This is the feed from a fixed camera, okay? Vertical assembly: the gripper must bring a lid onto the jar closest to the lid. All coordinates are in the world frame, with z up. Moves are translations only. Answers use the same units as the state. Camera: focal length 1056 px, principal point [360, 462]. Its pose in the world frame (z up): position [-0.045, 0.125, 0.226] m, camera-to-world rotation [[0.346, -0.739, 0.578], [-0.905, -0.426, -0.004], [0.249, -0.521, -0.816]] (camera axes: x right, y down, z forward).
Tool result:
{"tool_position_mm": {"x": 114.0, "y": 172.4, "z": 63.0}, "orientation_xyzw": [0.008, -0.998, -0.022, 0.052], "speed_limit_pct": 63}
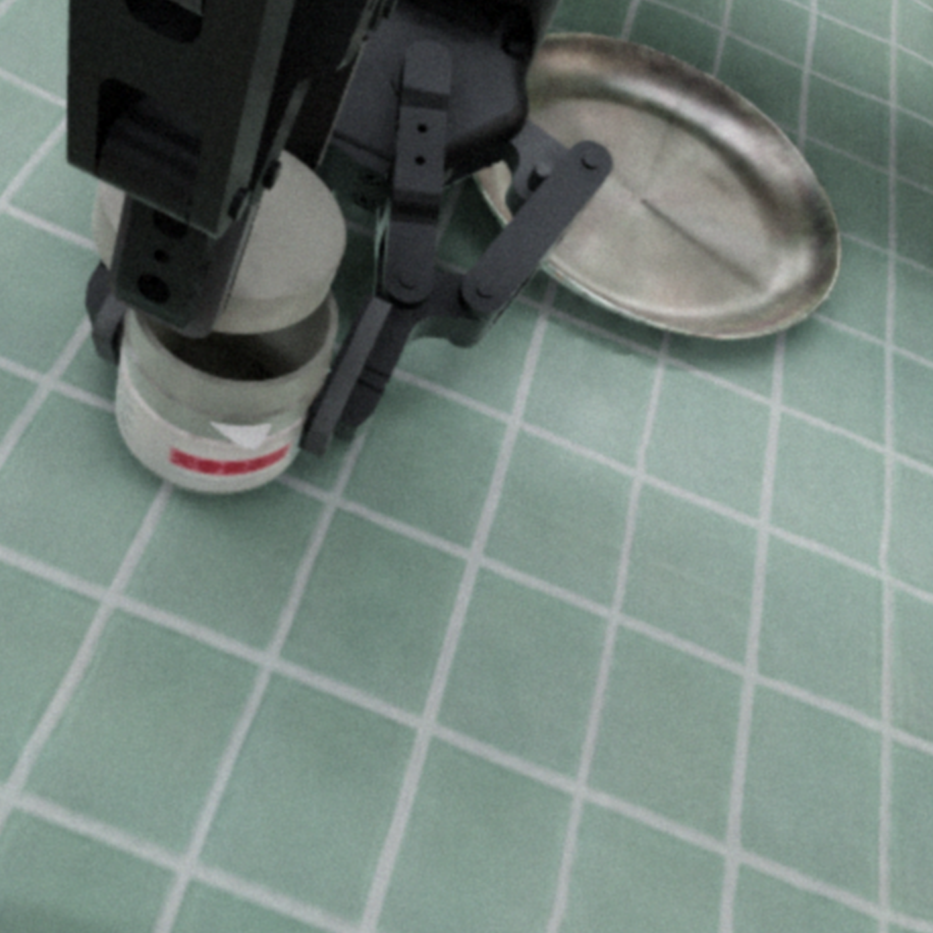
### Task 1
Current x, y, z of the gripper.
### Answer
{"x": 114.0, "y": 172.4, "z": 63.0}
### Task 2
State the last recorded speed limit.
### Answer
63%
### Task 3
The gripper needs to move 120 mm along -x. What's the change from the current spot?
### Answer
{"x": -120.0, "y": 0.0, "z": 0.0}
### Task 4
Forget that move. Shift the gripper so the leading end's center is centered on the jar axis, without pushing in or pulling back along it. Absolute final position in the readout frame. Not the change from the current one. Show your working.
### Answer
Now at {"x": 114.0, "y": 172.4, "z": 63.0}
Move by {"x": -5.7, "y": -9.4, "z": 0.0}
x: 114.0 - 5.7 = 108.3
y: 172.4 - 9.4 = 163.0
z: 63.0 + 0.0 = 63.0
Answer: {"x": 108.3, "y": 163.0, "z": 63.0}
